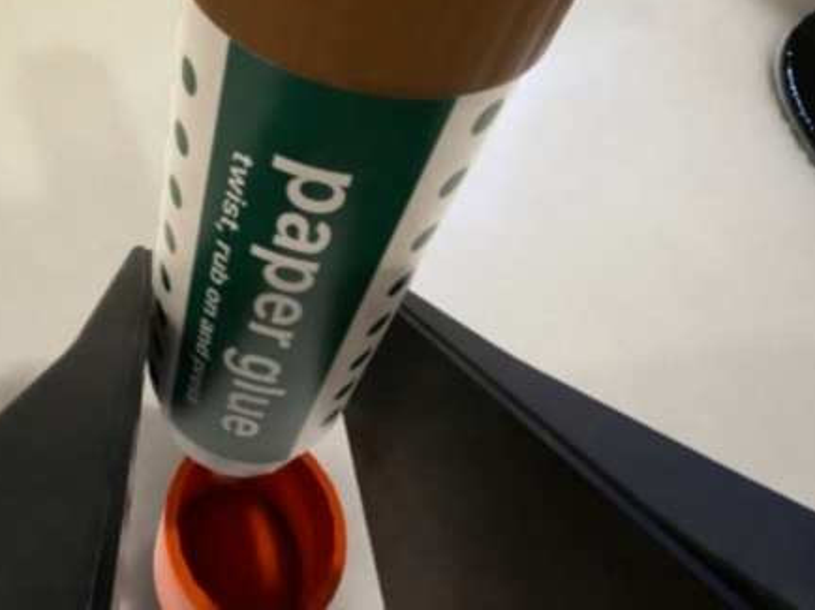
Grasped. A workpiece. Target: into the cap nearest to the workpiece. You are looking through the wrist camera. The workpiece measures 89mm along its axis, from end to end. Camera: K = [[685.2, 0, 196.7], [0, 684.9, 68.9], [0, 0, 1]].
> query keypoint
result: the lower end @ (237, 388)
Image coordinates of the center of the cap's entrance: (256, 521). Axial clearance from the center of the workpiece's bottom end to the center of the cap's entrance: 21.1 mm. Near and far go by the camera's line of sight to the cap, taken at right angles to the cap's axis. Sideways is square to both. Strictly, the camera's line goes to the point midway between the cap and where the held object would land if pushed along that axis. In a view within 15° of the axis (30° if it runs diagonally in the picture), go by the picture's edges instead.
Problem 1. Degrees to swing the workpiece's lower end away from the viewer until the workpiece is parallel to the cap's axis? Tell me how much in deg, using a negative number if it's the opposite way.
0
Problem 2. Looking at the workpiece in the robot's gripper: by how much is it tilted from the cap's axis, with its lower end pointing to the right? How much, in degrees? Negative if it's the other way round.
1
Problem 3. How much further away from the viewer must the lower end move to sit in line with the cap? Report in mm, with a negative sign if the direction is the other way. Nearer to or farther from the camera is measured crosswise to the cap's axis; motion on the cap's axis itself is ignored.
-7.1
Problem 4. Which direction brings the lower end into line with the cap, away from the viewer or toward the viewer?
Toward
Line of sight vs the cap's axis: 18°
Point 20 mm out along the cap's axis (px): (281, 475)
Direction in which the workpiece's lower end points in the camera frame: [-0.10, 0.75, 0.65]
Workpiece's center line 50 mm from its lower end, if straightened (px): (314, 165)
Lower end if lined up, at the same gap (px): (282, 472)
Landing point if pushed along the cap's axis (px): (218, 444)
